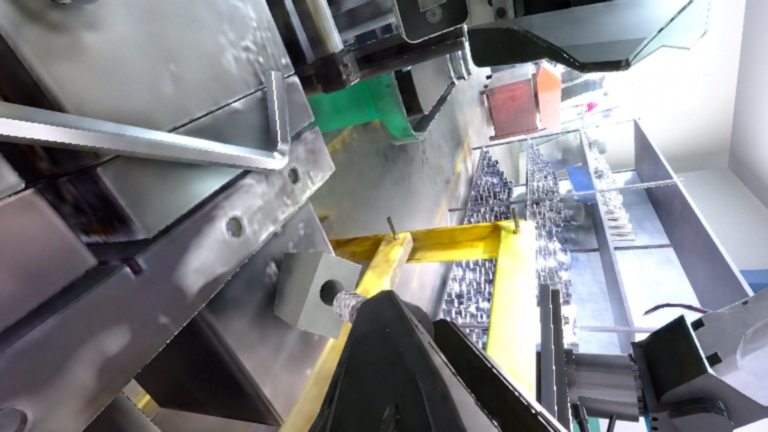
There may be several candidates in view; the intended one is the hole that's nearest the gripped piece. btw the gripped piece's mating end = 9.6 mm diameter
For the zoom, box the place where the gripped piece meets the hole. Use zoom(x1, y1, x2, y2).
zoom(290, 240, 390, 340)
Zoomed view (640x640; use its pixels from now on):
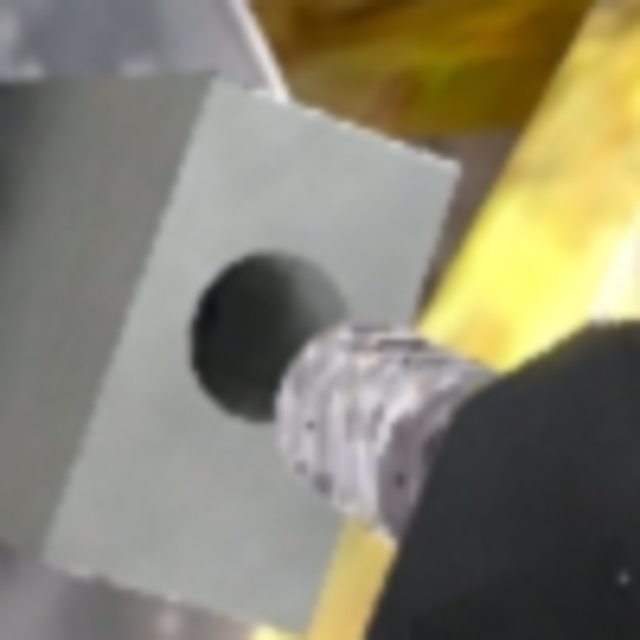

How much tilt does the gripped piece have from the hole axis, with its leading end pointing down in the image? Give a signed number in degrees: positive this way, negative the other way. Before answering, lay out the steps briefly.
Leading end at [356, 408]
10 mm back along its center line: [419, 442]
If it were straight, that would be at [430, 430]
The difference has a component of 15.0 px down in the image
At about 20.4 px/mm, that's 15.0 / 20.4 = 0.7 mm
Its back end leans asin(0.7 / 10) = 4° that way, so its leading end points up in the image
Answer: -4

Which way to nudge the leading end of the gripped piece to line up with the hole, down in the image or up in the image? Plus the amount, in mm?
2.6 mm up

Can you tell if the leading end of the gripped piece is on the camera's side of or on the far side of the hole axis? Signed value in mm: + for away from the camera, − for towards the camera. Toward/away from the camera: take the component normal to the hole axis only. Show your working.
Leading end at [356, 408], hole at [270, 336]
Gap along the axis ≈ 22.4 mm
Pushed straight in, it lands at [222, 368]
Its miss has a component of 37.4 px towards the camera
Scale that way ≈ 14.94 px/mm
Offset = 37.4 / 14.94 = 2.5 mm
Answer: -2.5

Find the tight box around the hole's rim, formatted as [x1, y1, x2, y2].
[189, 250, 350, 423]

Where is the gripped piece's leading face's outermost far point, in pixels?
[436, 429]

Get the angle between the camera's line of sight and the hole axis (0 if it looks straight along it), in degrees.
21

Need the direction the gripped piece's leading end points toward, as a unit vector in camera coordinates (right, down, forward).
[-0.41, 0.04, 0.91]

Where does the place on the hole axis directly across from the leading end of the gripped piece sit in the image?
[410, 371]
